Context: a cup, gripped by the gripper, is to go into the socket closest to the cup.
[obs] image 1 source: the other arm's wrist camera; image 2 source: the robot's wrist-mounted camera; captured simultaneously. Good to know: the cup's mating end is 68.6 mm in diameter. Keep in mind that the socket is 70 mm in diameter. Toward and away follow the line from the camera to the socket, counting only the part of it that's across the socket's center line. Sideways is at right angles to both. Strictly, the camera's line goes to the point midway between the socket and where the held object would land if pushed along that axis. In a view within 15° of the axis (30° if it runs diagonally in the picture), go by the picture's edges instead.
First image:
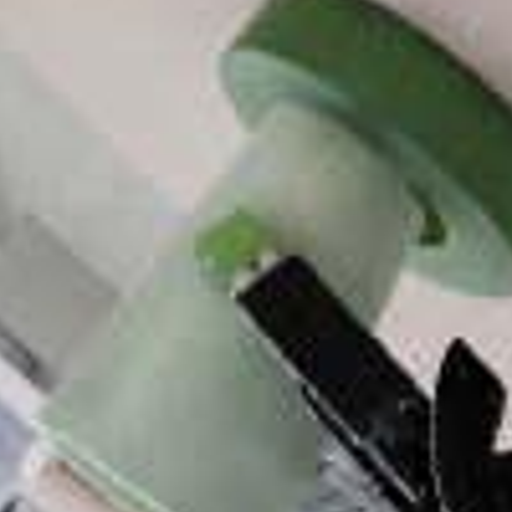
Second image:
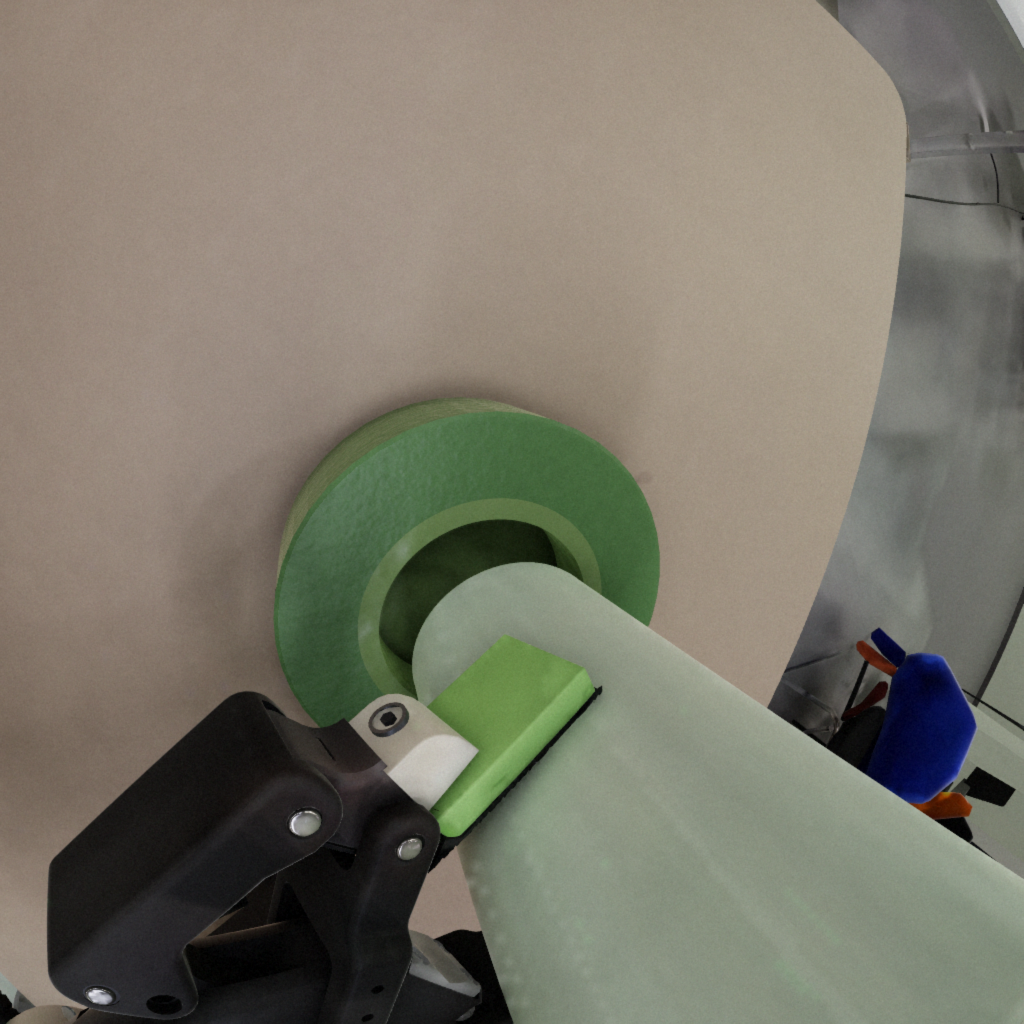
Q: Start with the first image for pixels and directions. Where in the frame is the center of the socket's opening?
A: (365, 182)
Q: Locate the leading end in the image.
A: (350, 164)
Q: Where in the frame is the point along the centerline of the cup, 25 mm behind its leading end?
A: (318, 215)
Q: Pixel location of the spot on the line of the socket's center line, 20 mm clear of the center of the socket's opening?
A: (340, 222)
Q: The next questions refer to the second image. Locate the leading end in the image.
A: (508, 651)
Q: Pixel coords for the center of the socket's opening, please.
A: (488, 623)
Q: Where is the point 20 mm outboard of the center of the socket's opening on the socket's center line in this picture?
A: (510, 656)
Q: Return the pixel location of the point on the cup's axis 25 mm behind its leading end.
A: (538, 694)
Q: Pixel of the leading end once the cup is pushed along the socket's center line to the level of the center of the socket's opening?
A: (507, 648)
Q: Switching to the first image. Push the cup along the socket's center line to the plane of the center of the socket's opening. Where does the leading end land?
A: (352, 161)
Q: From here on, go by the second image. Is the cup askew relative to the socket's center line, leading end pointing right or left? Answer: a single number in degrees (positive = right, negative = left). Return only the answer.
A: 0
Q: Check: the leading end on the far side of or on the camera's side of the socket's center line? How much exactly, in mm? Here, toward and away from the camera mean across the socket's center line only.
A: 13 mm to the far side
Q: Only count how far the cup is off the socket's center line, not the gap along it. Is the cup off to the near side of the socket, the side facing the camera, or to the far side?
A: far
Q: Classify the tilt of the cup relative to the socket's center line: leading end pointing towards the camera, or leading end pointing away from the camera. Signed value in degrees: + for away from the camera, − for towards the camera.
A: 1
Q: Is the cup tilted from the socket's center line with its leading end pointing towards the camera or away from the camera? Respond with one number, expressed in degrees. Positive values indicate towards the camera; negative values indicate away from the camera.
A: -1
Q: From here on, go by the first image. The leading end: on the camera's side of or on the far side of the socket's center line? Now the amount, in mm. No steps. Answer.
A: 10 mm to the camera's side
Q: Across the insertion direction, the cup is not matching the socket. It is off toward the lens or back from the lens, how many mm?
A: Toward the lens, 10 mm.
